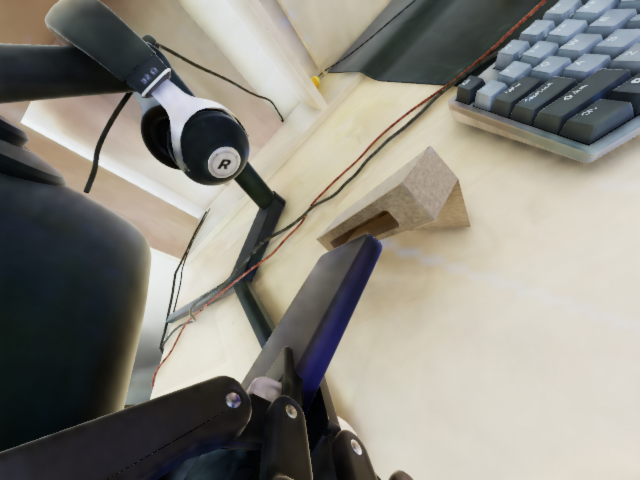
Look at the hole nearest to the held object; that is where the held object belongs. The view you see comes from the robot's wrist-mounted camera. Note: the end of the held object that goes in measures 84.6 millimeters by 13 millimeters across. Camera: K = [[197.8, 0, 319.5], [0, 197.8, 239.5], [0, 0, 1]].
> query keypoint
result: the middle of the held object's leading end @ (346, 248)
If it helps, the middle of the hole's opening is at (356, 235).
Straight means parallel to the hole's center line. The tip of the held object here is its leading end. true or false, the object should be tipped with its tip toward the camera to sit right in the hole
false
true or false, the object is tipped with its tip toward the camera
true
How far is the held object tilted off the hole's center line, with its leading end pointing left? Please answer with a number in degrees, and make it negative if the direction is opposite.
8.1
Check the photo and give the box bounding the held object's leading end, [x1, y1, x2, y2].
[324, 232, 381, 259]
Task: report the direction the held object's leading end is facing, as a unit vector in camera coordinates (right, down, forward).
[0.50, -0.77, 0.40]
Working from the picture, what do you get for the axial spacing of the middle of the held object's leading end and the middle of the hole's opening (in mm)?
16.2
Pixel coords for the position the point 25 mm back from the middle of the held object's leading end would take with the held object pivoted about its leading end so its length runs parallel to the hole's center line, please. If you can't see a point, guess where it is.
(327, 272)
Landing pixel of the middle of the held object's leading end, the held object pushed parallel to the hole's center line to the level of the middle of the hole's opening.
(357, 234)
